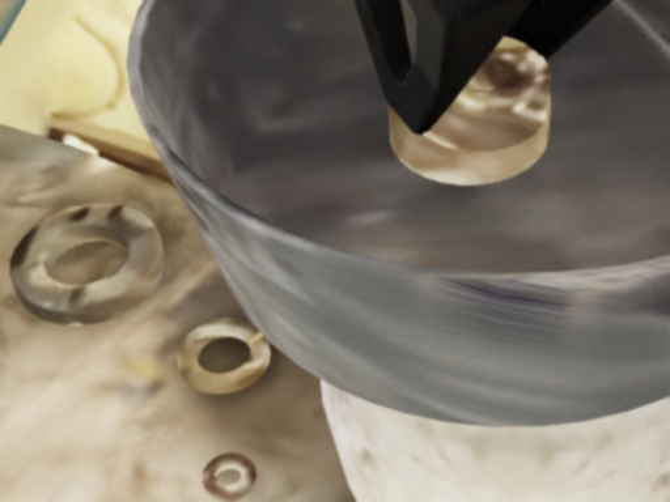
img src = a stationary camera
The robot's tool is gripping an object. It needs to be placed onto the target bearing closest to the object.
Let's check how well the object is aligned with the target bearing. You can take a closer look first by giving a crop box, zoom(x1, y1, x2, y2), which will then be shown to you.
zoom(370, 0, 670, 300)
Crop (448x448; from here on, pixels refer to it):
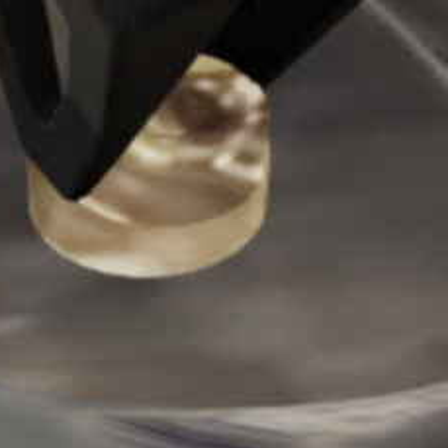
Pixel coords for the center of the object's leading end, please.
(160, 160)
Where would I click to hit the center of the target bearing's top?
(147, 151)
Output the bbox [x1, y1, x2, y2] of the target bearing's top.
[26, 83, 269, 228]
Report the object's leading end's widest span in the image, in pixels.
207 px
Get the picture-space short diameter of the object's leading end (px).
127 px
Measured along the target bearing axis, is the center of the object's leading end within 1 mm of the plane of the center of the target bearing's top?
yes
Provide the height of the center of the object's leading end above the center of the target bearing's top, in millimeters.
0 mm
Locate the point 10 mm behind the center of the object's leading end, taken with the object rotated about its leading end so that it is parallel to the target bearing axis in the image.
(161, 110)
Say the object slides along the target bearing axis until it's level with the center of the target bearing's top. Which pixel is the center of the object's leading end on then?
(160, 162)
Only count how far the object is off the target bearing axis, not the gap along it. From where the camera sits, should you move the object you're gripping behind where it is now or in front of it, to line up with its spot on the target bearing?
Behind
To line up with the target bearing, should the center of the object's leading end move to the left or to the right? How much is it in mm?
left, 2 mm
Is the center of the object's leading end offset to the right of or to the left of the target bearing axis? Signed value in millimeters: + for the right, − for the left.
2
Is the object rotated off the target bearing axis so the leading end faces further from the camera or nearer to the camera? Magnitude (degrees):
0 degrees
